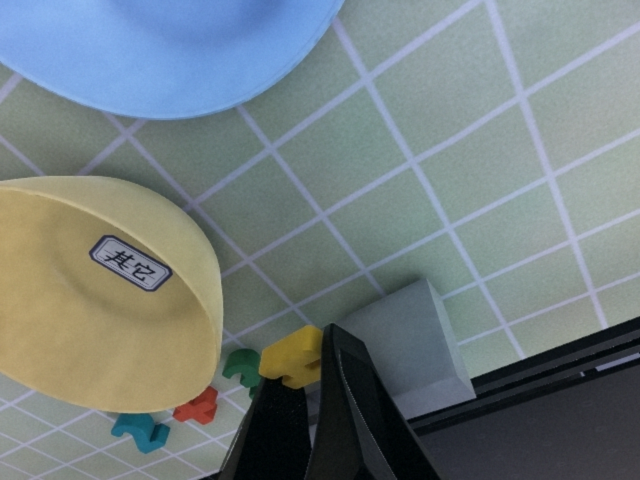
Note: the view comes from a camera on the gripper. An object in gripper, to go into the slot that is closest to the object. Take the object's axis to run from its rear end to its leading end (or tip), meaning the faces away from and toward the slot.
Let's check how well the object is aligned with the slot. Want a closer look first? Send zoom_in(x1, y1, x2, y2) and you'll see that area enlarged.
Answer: zoom_in(270, 320, 430, 480)
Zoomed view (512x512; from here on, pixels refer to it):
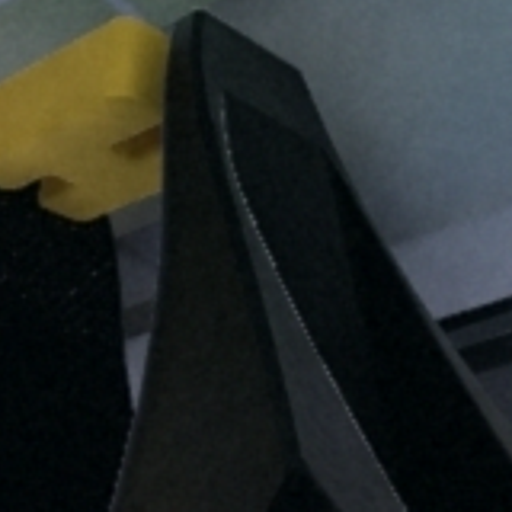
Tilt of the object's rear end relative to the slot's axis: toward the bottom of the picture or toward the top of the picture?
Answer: down
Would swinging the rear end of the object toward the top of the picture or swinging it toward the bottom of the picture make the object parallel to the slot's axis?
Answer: up
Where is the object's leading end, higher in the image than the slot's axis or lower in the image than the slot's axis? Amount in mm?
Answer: higher, 5.7 mm
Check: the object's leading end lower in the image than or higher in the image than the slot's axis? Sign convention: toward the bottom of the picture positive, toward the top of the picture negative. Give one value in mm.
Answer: -5.7
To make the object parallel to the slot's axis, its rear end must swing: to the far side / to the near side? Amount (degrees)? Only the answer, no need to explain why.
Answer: 0 deg
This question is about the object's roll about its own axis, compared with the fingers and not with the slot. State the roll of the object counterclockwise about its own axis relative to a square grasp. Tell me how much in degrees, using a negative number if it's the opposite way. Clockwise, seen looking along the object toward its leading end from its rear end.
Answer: -11
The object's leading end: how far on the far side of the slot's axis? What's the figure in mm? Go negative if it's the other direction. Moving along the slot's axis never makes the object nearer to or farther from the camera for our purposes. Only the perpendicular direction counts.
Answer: -1.7
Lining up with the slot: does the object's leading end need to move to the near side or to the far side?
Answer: far side
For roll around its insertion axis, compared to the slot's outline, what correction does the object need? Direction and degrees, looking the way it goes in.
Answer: Counterclockwise 7°
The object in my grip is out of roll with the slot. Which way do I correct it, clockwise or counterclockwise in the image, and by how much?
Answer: Counterclockwise, by 7°.
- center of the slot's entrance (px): [202, 240]
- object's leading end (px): [163, 153]
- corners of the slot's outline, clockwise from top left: [114, 238], [300, 163], [304, 242], [105, 315]
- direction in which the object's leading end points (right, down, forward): [0.73, 0.51, 0.45]
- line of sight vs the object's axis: 53 deg
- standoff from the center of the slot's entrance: 16.1 mm
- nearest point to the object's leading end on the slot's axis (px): [132, 183]
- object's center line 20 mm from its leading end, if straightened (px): [70, 74]
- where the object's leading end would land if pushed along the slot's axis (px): [231, 211]
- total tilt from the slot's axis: 12 deg
